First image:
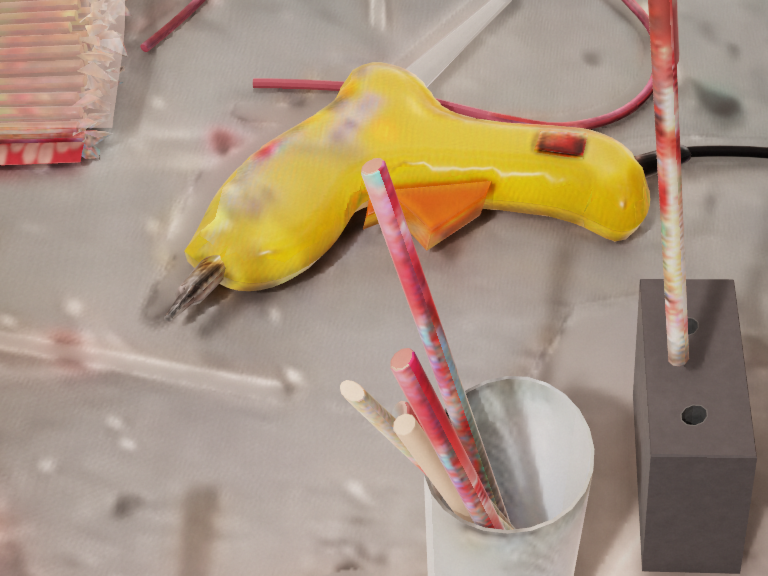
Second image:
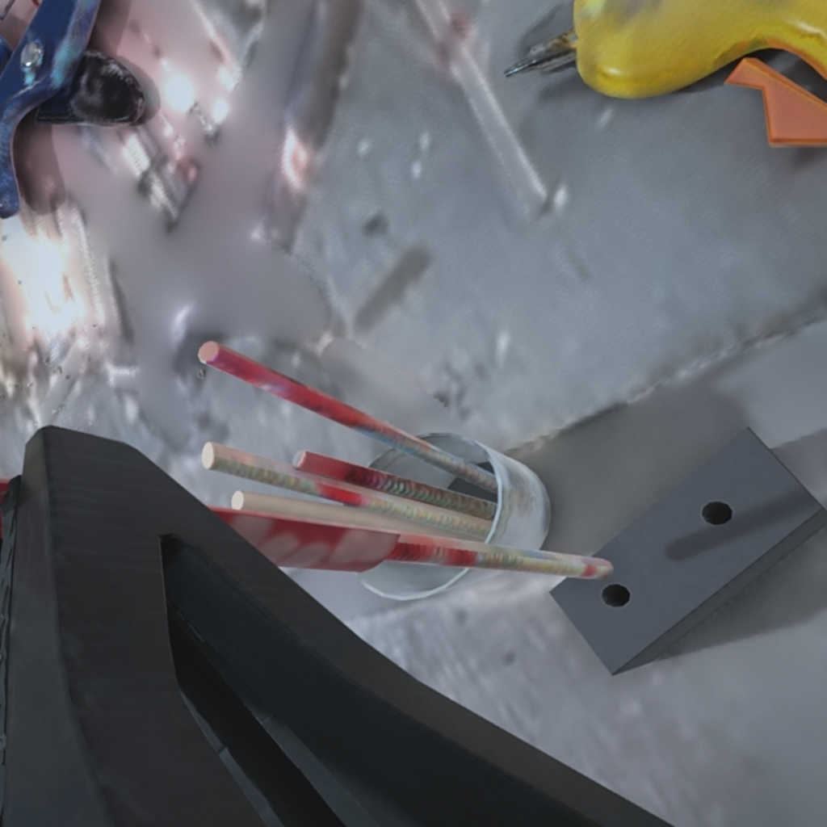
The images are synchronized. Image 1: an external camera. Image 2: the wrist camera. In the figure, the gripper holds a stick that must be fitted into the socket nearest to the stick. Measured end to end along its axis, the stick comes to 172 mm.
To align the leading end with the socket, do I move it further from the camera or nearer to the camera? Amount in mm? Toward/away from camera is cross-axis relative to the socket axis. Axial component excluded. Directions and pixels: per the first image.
3.4 mm nearer
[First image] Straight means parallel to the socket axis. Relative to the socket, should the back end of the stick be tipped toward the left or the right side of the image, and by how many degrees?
Toward the right side, 5 degrees
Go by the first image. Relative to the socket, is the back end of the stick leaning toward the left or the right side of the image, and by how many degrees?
Toward the left side, 5 degrees
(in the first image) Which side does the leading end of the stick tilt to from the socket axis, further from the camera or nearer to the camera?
Further
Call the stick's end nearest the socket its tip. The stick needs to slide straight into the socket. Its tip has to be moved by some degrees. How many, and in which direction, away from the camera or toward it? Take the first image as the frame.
5 degrees, toward the camera.
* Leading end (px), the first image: [678, 359]
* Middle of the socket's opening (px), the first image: [694, 415]
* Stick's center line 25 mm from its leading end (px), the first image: [675, 284]
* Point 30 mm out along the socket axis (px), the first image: [703, 321]
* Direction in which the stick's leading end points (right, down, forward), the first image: [0.17, 0.68, 0.71]
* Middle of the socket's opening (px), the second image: [615, 595]
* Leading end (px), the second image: [601, 569]
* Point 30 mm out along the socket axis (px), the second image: [579, 597]
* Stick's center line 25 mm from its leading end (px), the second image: [554, 564]
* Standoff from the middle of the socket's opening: 14.1 mm
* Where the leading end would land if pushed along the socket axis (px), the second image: [617, 570]
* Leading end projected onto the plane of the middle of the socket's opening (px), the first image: [674, 402]
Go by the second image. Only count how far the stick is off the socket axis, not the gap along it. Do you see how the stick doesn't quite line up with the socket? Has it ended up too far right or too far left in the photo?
It's ended up too far right.
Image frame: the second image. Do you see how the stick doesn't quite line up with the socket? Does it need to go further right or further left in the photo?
It needs to go further left.
